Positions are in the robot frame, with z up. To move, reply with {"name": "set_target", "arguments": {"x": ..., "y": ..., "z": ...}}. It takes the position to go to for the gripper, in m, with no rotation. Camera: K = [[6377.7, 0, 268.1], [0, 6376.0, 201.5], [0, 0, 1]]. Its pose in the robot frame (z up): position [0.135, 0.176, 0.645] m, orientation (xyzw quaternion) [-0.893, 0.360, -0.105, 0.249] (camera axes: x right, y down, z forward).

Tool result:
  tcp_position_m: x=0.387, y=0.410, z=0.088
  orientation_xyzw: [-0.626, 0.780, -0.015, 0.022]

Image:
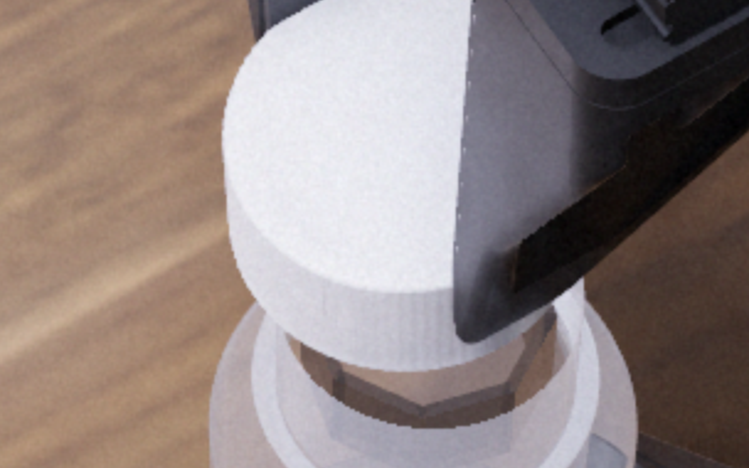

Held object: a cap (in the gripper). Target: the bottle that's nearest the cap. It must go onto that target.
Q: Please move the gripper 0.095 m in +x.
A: {"name": "set_target", "arguments": {"x": 0.482, "y": 0.410, "z": 0.088}}

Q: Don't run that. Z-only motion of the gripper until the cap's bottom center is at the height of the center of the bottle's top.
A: {"name": "set_target", "arguments": {"x": 0.387, "y": 0.410, "z": 0.085}}
